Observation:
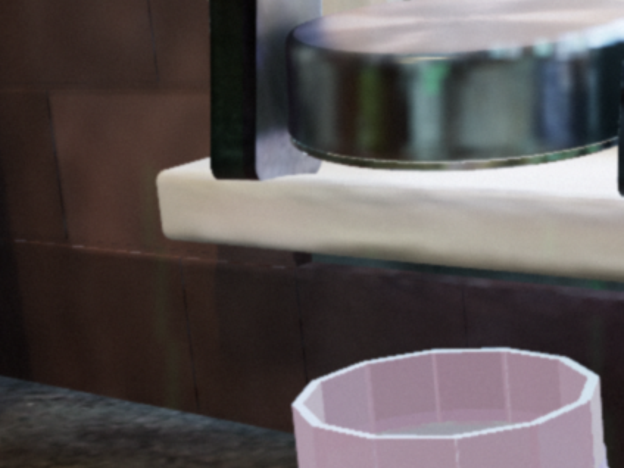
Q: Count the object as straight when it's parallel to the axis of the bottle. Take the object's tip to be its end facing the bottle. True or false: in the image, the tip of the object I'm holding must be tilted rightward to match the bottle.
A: True

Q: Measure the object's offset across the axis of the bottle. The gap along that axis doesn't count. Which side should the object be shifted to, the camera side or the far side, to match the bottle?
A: The camera side, 7.9 mm.

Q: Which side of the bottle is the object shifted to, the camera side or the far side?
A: The far side, 7.9 mm.

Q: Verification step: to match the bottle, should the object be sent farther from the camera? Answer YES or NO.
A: NO

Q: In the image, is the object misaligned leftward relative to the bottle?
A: No

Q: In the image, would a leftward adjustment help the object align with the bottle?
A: Yes

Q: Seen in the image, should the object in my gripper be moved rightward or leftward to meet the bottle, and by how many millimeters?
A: Leftward, 5.4 mm

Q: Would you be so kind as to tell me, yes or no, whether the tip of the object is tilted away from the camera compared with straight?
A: Yes

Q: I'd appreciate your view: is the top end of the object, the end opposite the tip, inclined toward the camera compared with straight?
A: Yes
